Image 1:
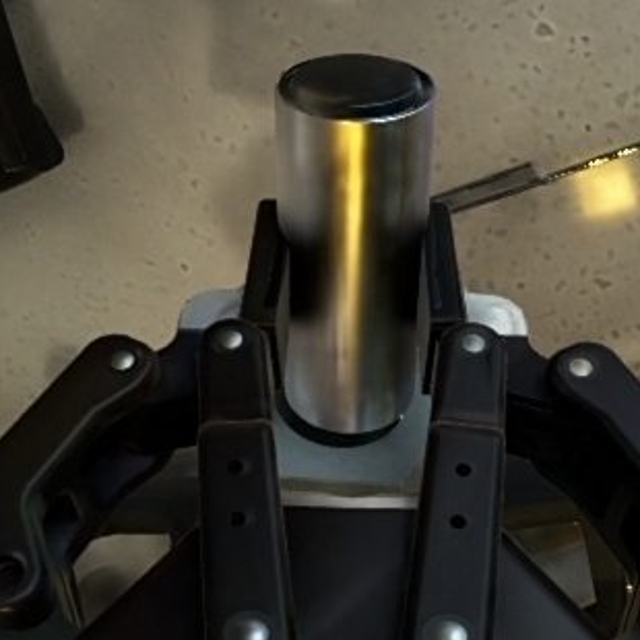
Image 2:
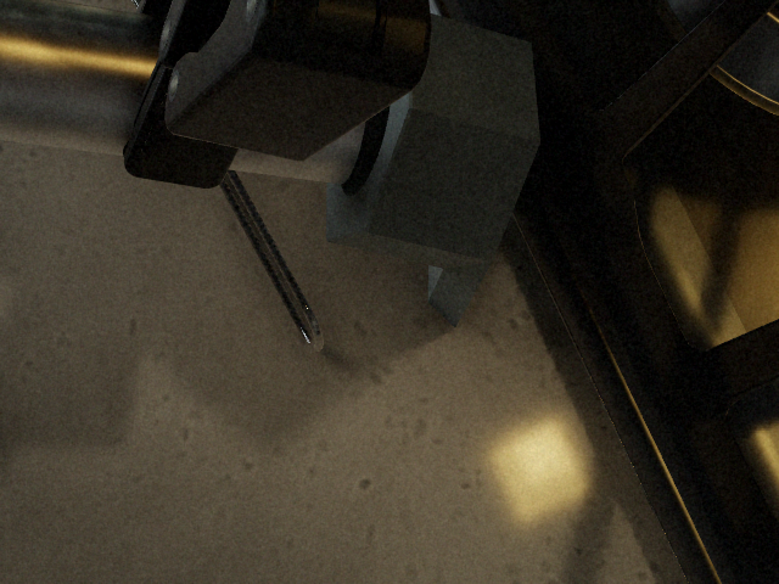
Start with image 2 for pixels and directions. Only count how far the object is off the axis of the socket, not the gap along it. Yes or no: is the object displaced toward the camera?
No

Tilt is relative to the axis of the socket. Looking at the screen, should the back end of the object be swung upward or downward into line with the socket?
upward

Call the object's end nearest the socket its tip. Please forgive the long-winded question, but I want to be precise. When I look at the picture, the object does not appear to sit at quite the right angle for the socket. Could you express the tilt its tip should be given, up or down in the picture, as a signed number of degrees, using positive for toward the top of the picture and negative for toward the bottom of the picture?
-6.2°

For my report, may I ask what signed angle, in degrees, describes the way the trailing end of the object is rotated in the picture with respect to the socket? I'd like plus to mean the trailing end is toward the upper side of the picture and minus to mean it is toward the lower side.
-6.2°

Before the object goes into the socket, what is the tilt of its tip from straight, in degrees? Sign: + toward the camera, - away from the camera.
+1.7°

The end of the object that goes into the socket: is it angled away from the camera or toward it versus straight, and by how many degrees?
Toward the camera, 1.7°

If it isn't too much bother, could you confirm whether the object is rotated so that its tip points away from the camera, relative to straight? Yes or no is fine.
No

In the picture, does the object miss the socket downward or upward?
It misses upward in the picture.

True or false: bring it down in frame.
True
